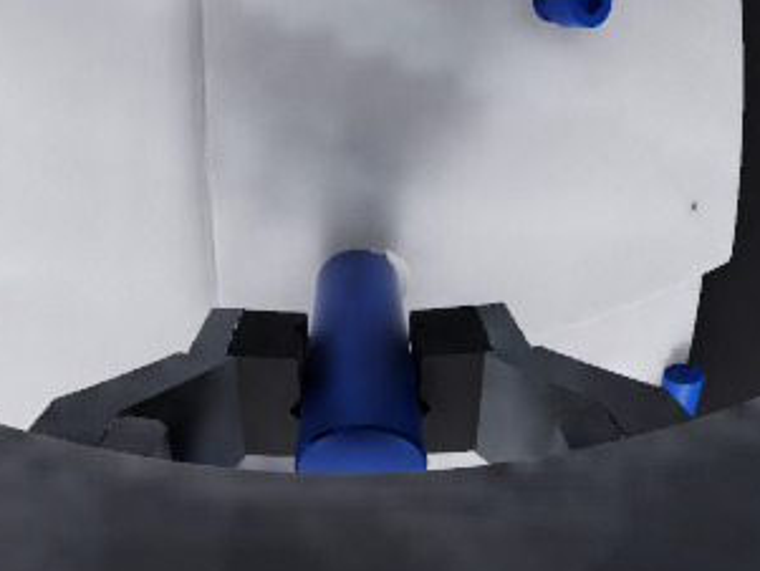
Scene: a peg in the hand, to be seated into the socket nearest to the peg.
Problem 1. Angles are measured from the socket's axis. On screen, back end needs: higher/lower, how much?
Higher, 5°
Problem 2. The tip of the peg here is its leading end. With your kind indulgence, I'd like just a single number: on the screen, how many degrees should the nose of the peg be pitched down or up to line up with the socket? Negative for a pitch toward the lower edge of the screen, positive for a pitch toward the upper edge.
-5°
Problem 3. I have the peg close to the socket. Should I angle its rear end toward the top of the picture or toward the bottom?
Top
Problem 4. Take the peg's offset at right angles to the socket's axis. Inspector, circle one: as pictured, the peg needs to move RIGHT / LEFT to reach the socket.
Right
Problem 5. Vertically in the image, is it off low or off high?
High
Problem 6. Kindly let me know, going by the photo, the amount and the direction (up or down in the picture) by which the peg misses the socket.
Up, 4 mm
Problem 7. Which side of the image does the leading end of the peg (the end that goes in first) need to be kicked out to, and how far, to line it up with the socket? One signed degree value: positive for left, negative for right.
16°
